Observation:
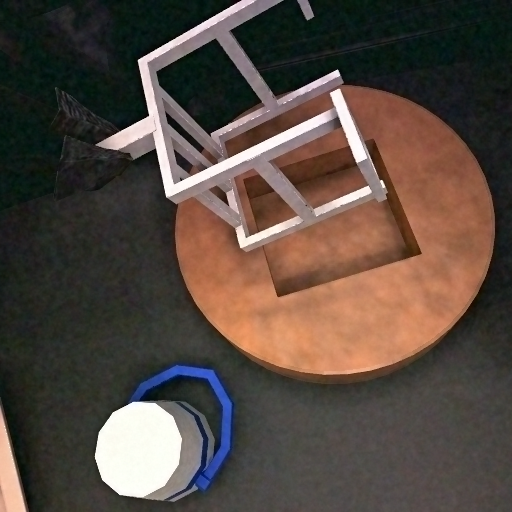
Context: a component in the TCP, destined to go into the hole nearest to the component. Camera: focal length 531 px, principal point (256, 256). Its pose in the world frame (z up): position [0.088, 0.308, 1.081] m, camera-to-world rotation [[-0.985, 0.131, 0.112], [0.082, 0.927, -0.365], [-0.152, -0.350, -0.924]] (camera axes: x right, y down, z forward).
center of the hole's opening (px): (327, 214)
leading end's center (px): (294, 163)
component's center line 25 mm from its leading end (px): (275, 140)
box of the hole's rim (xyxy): [242, 138, 422, 297]
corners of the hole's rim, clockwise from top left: (242, 179), (373, 138), (422, 254), (277, 297)
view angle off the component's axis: 33°
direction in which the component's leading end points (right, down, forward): [0.40, 0.28, 0.88]
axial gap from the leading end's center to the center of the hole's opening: 34.1 mm
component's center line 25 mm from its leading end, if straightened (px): (289, 135)
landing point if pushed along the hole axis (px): (299, 195)
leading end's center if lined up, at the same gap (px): (325, 184)
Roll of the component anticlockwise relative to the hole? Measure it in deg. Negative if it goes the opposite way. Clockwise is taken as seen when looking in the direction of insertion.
0
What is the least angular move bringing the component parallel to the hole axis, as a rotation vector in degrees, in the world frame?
[2, -15, 0]
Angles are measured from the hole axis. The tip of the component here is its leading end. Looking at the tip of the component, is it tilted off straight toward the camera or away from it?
Away
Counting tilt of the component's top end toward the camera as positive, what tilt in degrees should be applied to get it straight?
-2°
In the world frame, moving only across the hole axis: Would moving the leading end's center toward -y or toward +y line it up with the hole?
+y
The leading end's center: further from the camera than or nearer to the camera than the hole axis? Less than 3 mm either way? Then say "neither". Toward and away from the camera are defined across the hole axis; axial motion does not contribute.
further
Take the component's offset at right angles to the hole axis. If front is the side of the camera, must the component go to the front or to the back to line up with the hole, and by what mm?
To the front, 13.4 mm.
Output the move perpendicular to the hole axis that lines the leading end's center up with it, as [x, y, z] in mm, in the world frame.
[-13.5, 13.6, 0.0]
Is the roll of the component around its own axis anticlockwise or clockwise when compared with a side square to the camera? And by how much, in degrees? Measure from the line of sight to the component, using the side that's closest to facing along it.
17° clockwise
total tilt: 15°
